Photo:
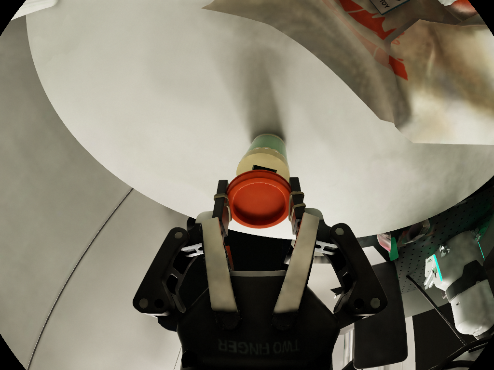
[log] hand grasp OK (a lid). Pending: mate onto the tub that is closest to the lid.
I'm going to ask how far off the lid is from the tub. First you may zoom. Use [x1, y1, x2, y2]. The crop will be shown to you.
[200, 130, 320, 250]
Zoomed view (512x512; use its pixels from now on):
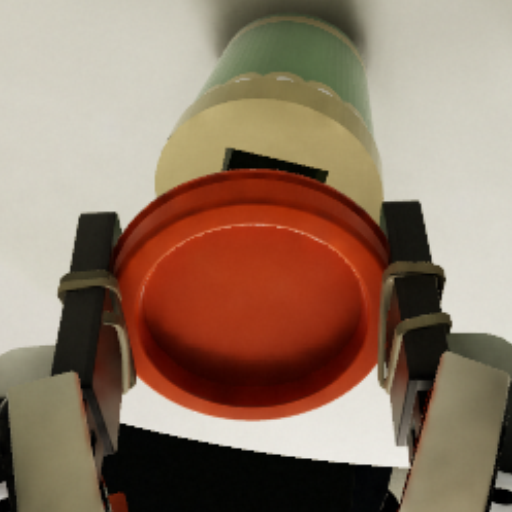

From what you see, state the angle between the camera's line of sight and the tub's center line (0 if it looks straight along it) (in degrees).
37.5

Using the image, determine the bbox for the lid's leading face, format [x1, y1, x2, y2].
[106, 169, 398, 400]

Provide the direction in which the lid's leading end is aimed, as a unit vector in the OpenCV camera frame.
[0.04, -0.55, 0.83]

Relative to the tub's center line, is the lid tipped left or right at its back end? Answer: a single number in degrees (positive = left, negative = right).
-7.7

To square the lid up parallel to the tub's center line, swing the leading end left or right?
Right

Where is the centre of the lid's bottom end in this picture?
(252, 296)

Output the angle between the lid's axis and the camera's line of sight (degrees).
37.5

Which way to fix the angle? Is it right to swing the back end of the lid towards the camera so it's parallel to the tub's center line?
No

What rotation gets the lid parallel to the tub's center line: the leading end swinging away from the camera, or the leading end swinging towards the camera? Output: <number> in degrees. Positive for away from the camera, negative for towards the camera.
-7.4

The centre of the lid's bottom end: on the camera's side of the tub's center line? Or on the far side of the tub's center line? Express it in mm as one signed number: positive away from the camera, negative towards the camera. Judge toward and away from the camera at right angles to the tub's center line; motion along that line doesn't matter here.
0.8

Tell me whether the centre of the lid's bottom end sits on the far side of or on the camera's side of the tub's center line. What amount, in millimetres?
0.8 mm to the far side

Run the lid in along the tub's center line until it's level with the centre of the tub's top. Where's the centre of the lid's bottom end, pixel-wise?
(272, 203)

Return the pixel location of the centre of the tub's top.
(267, 198)
